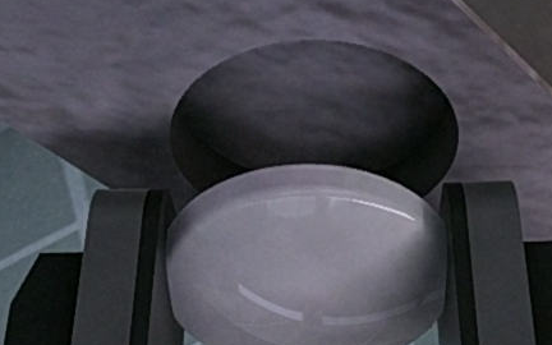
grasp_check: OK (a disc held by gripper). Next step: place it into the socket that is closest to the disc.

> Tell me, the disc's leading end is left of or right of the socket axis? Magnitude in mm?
0 mm
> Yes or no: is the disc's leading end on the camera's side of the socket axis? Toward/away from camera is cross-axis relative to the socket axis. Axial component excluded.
no
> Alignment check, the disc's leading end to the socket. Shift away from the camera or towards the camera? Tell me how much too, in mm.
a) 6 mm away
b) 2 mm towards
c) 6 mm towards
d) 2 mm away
c
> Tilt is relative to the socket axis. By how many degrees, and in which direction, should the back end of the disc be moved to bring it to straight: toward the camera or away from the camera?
4°, away from the camera
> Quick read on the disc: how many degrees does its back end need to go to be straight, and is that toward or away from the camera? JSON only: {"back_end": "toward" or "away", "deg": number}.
{"back_end": "away", "deg": 4}
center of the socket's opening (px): (315, 143)
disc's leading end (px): (309, 225)
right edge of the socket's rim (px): (458, 144)
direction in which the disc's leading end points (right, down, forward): [-0.04, -0.64, 0.77]
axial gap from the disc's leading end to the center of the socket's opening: 6 mm
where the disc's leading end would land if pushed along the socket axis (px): (310, 178)
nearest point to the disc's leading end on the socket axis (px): (314, 190)
